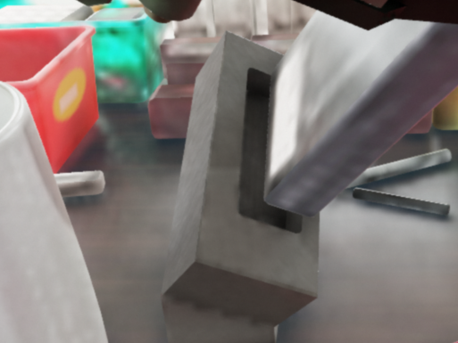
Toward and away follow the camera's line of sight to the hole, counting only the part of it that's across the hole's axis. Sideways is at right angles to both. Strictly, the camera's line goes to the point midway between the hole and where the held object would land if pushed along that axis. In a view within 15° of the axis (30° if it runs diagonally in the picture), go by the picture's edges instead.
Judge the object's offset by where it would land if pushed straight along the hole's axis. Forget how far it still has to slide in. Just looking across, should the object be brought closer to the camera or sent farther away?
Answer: closer
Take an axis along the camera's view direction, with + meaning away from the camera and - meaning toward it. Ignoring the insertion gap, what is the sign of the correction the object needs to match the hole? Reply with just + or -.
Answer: -
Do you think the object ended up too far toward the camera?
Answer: No
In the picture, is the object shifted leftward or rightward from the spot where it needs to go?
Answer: It's shifted rightward.
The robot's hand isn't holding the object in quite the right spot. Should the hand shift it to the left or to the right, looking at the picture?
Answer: It should shift it to the left.
